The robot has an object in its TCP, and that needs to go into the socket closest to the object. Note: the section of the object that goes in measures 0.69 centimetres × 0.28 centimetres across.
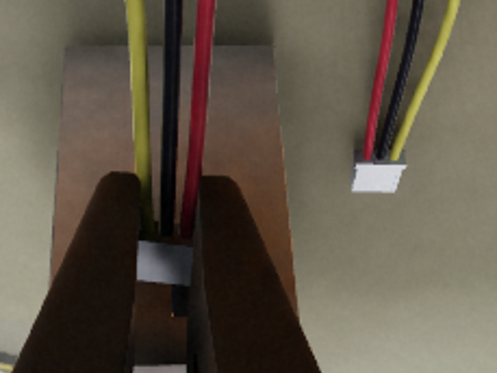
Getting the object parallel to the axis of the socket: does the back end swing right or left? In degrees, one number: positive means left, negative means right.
4

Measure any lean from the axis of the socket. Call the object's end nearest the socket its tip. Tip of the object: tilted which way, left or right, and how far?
4° to the left

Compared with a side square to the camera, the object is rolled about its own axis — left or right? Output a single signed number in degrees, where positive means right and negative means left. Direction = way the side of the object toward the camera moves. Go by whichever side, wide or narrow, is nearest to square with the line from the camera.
-3

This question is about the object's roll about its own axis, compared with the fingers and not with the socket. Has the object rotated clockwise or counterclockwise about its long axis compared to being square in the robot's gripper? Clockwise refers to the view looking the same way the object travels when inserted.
Clockwise

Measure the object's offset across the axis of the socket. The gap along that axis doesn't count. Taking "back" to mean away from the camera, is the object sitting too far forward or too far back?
too far forward

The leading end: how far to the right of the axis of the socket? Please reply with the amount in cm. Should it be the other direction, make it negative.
-0.5

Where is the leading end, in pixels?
(163, 273)

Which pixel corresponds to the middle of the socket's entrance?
(214, 297)

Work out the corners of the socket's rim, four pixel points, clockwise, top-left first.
(170, 279), (255, 278), (258, 315), (171, 317)

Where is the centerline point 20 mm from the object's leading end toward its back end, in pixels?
(174, 127)

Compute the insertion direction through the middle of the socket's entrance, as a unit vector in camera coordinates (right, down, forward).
[-0.04, 0.59, 0.80]

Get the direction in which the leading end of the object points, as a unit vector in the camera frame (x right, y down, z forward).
[-0.10, 0.60, 0.80]

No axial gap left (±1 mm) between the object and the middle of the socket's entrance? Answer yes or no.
No

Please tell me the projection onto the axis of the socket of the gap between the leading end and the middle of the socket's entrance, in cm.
0.6

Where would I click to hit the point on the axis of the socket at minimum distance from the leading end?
(214, 262)

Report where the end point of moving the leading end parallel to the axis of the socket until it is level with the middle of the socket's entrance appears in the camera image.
(164, 308)

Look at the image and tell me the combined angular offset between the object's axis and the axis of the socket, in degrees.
4
